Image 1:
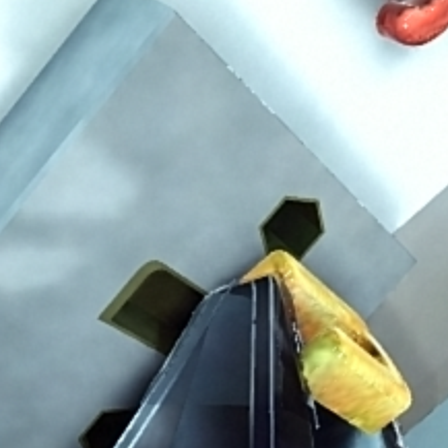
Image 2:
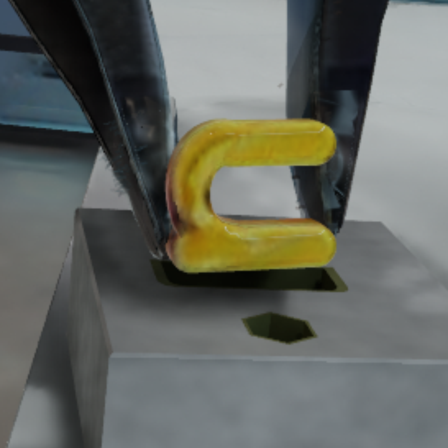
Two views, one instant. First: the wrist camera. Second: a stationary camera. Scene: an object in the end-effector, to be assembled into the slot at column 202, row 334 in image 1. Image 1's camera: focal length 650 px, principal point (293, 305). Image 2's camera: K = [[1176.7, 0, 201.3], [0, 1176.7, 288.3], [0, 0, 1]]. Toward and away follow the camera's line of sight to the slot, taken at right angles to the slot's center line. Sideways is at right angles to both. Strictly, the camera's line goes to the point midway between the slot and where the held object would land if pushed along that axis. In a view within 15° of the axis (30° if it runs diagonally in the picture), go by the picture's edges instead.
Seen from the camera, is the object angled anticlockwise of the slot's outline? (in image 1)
No
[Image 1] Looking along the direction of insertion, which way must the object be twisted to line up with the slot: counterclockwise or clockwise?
counterclockwise
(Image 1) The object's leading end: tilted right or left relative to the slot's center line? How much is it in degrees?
right, 7°
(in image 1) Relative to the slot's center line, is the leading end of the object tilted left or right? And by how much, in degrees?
right, 7°
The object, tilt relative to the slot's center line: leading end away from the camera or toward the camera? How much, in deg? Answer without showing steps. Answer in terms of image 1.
toward, 7°
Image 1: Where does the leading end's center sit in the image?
(301, 295)
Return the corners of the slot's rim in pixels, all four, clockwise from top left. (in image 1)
(156, 264), (281, 345), (240, 391), (108, 321)
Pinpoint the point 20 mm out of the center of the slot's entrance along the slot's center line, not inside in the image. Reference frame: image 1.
(260, 418)
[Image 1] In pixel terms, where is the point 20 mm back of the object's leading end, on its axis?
(369, 397)
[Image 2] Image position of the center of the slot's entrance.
(249, 275)
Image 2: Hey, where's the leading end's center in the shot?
(251, 267)
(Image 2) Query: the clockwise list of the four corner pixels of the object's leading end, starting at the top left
(168, 265), (323, 259), (335, 269), (174, 276)
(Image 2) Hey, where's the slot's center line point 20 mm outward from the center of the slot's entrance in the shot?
(265, 153)
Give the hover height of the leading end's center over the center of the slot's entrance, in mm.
6.7 mm
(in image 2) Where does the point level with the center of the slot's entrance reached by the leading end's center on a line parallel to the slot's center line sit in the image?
(245, 310)
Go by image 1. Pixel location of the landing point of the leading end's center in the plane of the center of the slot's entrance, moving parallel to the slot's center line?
(280, 273)
